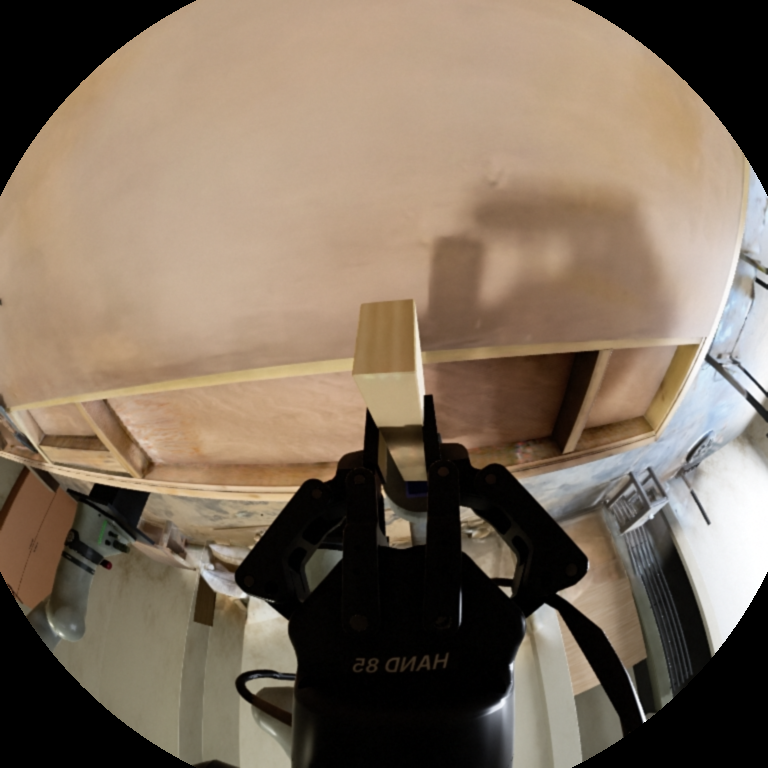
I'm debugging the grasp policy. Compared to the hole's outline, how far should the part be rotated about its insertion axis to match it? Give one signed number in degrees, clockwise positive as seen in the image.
-5.4°
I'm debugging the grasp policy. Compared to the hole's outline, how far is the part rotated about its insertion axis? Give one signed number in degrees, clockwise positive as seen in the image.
5.4°
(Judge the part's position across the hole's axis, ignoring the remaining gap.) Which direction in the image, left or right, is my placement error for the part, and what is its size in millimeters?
Left, 3.1 mm
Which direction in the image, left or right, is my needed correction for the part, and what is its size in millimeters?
Right, 3.1 mm
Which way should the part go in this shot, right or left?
It should go right.
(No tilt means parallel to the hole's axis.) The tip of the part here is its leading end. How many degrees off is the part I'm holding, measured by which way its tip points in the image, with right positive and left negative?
3.8°
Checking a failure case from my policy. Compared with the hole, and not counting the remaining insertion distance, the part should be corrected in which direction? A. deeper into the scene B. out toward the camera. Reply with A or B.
B
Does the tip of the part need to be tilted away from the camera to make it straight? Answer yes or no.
no
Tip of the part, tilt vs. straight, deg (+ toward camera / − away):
-7.8°
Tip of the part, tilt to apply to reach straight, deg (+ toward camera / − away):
7.8°
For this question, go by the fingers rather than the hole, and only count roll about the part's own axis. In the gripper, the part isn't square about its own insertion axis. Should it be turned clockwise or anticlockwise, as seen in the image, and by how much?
anticlockwise, 3.6°
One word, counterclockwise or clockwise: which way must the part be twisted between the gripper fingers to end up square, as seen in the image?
counterclockwise
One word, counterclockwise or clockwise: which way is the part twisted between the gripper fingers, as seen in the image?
clockwise
